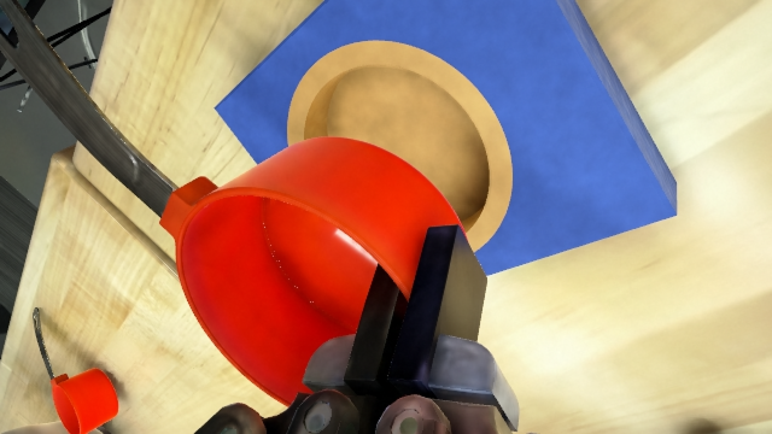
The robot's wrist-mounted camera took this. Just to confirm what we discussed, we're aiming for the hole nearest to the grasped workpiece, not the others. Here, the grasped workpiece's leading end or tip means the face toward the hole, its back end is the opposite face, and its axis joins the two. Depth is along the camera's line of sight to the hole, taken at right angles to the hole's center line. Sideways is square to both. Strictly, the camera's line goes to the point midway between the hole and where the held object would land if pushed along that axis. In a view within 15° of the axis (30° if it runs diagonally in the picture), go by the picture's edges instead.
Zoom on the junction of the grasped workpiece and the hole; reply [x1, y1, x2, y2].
[250, 30, 650, 430]
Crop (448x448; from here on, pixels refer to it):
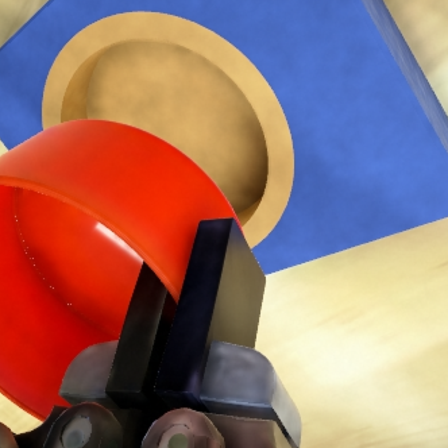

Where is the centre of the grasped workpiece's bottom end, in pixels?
[123, 241]

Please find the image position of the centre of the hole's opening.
[156, 152]

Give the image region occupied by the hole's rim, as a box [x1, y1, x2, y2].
[60, 38, 268, 246]

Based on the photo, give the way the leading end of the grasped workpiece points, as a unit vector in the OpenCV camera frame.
[0.43, -0.49, 0.76]

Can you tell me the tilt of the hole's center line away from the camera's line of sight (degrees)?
37

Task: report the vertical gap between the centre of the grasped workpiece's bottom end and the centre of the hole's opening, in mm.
41

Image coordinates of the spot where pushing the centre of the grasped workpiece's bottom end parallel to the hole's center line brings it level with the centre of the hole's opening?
[184, 170]

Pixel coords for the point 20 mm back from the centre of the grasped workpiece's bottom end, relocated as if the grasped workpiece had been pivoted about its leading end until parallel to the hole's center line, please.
[84, 287]

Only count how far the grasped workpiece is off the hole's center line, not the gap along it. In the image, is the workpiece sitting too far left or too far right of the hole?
Right

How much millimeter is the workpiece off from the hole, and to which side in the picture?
10 mm to the right
